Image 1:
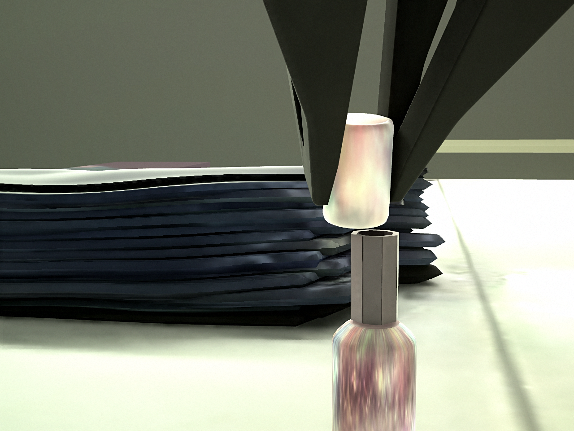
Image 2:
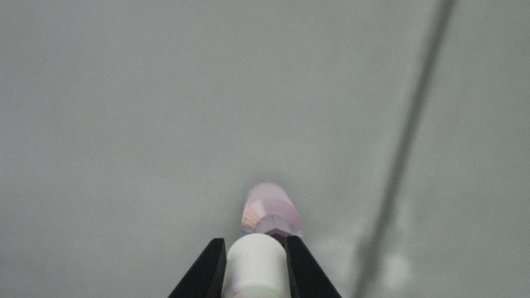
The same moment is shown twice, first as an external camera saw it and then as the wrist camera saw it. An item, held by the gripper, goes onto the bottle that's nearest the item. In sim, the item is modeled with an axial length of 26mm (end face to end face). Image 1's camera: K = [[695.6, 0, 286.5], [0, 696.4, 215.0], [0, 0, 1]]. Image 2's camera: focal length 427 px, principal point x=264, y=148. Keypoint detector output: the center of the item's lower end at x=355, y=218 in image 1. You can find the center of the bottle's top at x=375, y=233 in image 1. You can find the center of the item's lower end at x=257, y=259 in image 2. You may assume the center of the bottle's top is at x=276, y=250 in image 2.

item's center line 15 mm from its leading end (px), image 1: x=357, y=162
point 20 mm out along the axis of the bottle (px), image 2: x=280, y=270
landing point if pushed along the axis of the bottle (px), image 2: x=256, y=255
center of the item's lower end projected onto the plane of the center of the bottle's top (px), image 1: x=355, y=234

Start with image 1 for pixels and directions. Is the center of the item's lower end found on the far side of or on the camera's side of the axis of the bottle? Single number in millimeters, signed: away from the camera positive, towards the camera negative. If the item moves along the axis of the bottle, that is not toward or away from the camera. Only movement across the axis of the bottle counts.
-2.8

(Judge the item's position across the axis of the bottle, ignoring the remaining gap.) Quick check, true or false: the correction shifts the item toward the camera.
False

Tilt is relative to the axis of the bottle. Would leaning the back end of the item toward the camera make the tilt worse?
Yes

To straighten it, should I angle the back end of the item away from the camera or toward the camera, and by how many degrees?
Away from the camera, 12 degrees

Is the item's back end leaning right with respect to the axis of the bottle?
yes

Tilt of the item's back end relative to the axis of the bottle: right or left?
right

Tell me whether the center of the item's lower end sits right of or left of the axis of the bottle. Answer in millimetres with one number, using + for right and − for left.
-5.1

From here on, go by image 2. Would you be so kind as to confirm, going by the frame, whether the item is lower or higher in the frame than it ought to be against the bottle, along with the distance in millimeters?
Lower, 1.6 mm

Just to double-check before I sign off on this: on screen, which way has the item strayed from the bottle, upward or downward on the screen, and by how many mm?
Downward, 1.6 mm

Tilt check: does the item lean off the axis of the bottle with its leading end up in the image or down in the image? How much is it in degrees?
12 deg up

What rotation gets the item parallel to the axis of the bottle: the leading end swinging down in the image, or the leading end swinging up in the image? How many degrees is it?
12 deg down
